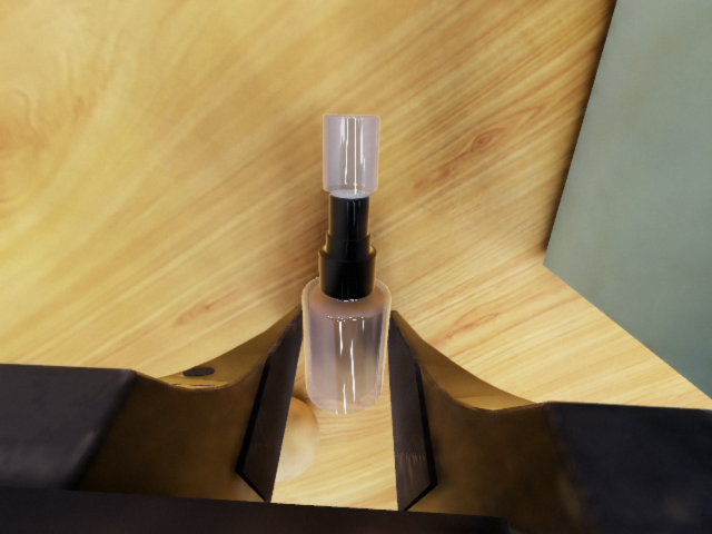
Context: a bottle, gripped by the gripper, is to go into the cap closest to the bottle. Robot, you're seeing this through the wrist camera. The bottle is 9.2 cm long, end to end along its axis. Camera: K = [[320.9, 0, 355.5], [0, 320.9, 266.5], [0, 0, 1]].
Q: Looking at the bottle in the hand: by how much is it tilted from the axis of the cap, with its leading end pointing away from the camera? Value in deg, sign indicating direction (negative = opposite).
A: -1.9
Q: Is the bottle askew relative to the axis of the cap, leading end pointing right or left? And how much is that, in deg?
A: 0.6° right
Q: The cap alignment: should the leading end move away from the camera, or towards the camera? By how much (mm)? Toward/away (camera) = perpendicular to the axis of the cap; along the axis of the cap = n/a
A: 2.0 mm away
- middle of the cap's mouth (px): [350, 188]
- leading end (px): [349, 193]
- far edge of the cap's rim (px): [350, 184]
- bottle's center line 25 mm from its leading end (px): [347, 257]
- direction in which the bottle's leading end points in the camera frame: [0.04, -0.90, -0.44]
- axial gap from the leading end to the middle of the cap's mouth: 1.4 mm
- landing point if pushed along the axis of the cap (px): [349, 189]
